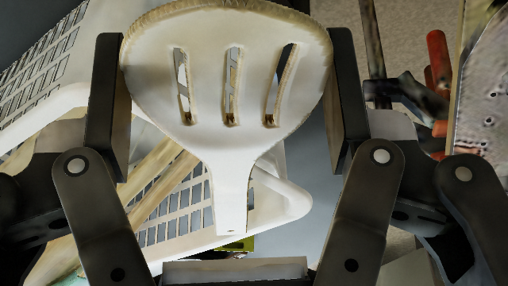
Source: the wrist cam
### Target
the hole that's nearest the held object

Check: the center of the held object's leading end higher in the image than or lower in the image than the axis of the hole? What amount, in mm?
Higher, 10.4 mm

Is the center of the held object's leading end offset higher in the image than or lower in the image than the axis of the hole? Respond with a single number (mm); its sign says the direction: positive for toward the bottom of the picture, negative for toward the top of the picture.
-10.4

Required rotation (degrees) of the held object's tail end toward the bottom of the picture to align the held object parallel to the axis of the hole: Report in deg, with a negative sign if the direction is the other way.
+8

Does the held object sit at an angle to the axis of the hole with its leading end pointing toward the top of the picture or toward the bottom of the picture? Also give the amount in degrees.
Down, 8°

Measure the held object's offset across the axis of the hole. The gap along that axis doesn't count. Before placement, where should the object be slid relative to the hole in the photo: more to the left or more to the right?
It should be slid more to the left.

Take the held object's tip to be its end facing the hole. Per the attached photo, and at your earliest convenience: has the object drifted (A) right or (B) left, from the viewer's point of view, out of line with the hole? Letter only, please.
A

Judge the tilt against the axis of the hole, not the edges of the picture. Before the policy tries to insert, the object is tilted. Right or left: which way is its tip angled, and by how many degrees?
Left, 2 degrees

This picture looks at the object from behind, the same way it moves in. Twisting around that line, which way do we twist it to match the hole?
Clockwise.

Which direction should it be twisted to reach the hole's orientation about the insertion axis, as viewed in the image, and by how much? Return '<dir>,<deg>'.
clockwise,5
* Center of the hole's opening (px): (232, 245)
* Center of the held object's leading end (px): (230, 230)
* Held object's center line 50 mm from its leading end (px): (231, 217)
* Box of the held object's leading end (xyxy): [214, 226, 246, 235]
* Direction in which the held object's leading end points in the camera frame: [-0.05, 0.32, 0.95]
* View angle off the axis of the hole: 1°

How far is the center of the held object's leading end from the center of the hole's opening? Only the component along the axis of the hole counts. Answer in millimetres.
Hard to tell from nearly end-on: roughly 183 to 247 mm. A look from the side would settle it.
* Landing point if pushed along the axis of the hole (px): (235, 235)
